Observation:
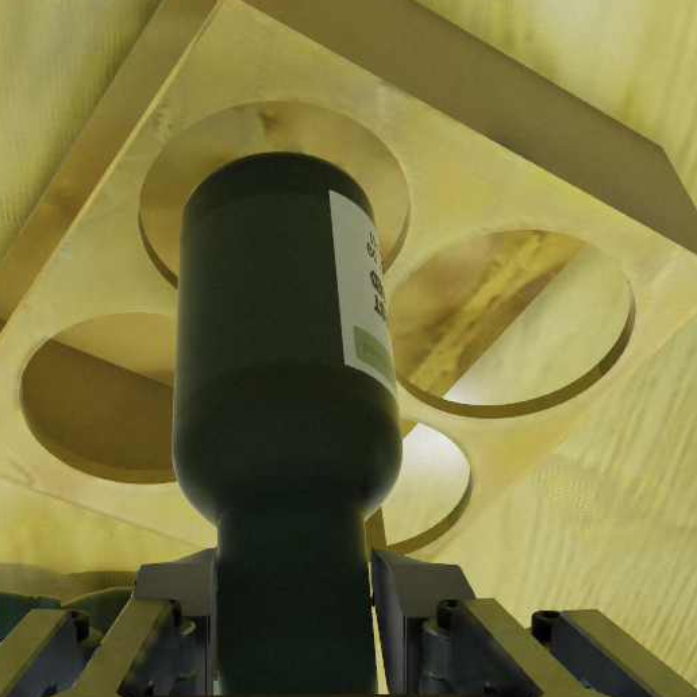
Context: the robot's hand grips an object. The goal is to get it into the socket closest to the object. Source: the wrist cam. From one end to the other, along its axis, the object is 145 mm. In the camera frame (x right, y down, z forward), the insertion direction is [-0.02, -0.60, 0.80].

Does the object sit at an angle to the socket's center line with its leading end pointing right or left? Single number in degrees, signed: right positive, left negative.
0
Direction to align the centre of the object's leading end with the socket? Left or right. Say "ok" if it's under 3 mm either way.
ok
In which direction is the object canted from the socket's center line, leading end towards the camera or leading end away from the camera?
Towards
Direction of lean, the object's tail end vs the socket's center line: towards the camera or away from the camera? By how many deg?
9° away
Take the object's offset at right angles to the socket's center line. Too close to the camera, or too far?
Too close.
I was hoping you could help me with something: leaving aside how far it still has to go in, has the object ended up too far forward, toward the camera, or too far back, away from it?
forward
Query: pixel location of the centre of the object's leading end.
(277,212)
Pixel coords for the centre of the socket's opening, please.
(274,218)
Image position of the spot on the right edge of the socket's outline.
(411,211)
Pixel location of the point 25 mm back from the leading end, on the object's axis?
(280,290)
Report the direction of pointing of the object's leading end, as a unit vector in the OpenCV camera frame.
[-0.02, -0.72, 0.69]
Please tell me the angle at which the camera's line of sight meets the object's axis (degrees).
45
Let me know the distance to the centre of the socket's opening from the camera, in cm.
28.9 cm
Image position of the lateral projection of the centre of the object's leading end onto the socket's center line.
(275,236)
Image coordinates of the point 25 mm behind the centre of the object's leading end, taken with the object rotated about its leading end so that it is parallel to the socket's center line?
(280,277)
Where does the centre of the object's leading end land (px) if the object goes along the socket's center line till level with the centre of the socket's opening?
(276,195)
